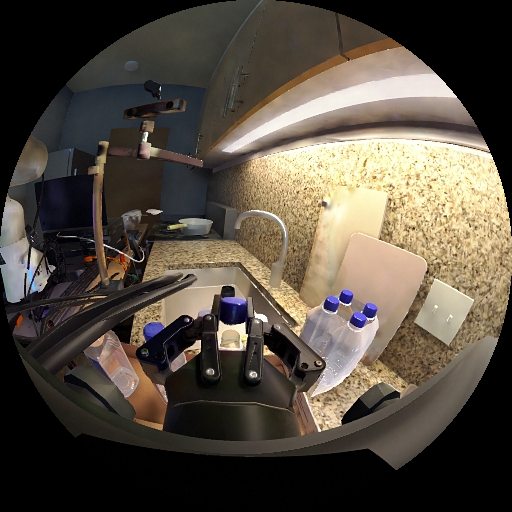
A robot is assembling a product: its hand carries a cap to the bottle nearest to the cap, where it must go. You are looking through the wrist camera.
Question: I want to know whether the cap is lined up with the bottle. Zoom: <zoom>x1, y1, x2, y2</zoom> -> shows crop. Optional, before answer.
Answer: <zoom>190, 260, 290, 360</zoom>
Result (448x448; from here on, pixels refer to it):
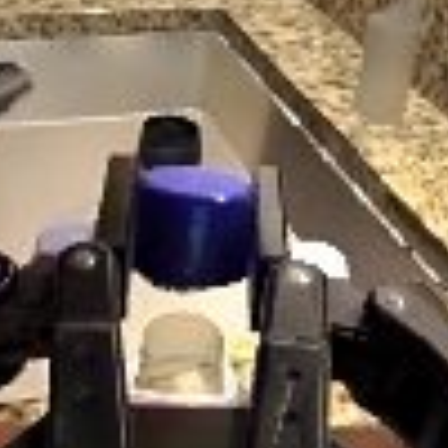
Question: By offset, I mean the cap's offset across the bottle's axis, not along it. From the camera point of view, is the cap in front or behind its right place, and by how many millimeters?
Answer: In front, 11.5 mm
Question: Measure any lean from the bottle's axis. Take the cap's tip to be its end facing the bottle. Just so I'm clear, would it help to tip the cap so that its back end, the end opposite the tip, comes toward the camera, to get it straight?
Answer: Yes
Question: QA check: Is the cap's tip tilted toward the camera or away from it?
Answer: The tip is tilted 19° toward the camera.
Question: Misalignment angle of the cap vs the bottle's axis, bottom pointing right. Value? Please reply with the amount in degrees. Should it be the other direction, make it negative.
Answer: 0
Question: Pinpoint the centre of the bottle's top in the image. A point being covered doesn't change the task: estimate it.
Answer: (183, 338)
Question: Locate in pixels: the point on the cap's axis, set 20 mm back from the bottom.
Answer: (195, 187)
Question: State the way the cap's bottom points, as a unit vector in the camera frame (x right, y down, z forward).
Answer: [-0.11, 0.99, -0.01]
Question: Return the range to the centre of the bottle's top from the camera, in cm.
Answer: 22.7 cm
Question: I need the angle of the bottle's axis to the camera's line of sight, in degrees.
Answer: 44 degrees
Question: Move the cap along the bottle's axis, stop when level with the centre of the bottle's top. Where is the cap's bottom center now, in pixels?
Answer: (180, 368)
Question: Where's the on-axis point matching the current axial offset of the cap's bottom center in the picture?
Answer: (191, 237)
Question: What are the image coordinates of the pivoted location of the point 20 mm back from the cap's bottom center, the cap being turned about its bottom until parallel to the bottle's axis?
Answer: (194, 199)
